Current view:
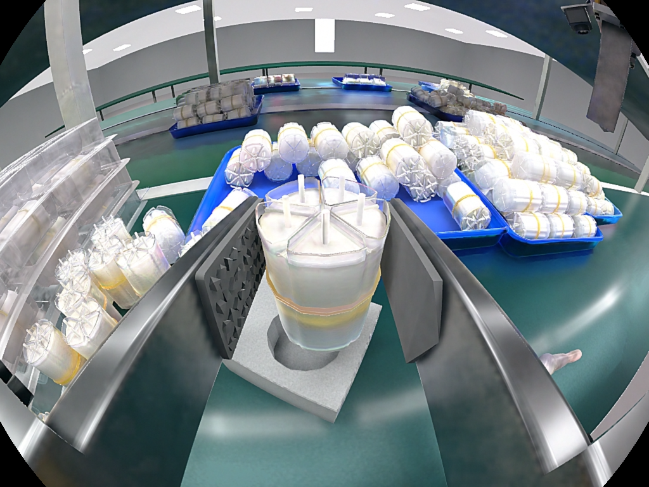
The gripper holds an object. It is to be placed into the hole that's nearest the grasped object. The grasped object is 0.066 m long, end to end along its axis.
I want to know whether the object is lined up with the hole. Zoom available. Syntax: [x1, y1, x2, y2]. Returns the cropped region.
[150, 130, 500, 480]
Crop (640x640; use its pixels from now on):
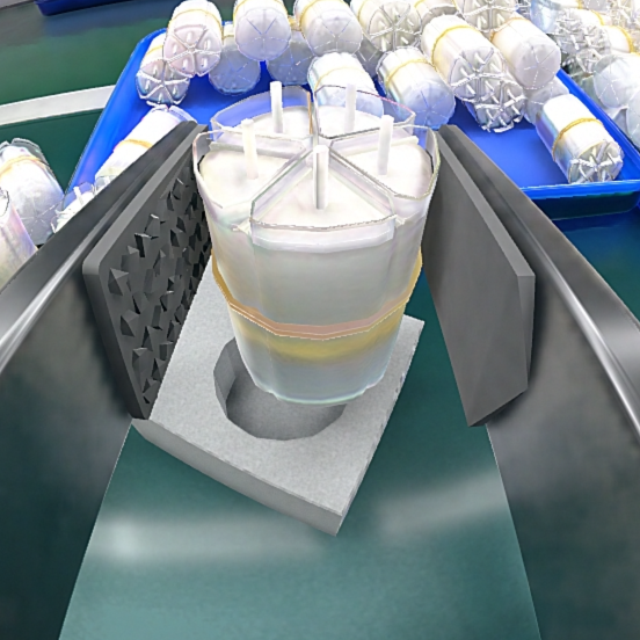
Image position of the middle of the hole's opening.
[283, 375]
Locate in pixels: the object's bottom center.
[316, 341]
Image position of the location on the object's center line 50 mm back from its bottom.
[316, 185]
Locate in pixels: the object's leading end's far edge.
[311, 282]
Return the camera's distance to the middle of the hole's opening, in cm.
14.0 cm
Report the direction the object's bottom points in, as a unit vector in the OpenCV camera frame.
[0.00, 0.74, 0.67]
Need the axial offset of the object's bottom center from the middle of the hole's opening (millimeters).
23.4 mm
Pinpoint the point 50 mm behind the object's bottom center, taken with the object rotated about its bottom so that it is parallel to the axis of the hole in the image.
[317, 187]
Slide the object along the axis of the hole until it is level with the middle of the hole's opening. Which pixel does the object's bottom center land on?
[316, 382]
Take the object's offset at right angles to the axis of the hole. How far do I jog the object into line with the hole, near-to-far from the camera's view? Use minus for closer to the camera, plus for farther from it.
+2.9 mm
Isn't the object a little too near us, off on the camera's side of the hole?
Yes
